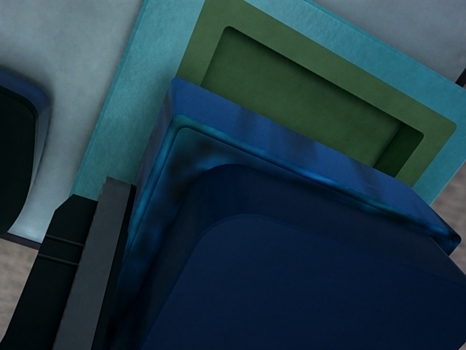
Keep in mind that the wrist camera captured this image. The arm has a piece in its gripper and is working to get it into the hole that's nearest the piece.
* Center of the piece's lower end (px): (244, 236)
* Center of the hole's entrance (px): (277, 176)
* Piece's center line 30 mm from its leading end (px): (267, 325)
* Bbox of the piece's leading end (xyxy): [80, 74, 412, 344]
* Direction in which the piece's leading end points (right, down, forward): [-0.14, -0.47, 0.87]
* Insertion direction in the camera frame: [-0.07, -0.44, 0.90]
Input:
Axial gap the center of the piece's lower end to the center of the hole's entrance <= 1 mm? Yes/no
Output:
No
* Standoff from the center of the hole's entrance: 28 mm
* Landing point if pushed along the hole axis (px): (236, 188)
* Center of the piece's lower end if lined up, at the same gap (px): (294, 223)
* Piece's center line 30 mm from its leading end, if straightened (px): (257, 321)
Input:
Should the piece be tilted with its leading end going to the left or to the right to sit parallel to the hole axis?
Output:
Right
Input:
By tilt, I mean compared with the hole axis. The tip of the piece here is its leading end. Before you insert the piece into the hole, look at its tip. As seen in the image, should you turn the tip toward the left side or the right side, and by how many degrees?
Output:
The right side, 3.1 degrees
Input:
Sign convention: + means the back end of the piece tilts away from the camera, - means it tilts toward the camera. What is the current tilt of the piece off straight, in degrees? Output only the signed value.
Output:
+3.2
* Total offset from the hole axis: 14 mm
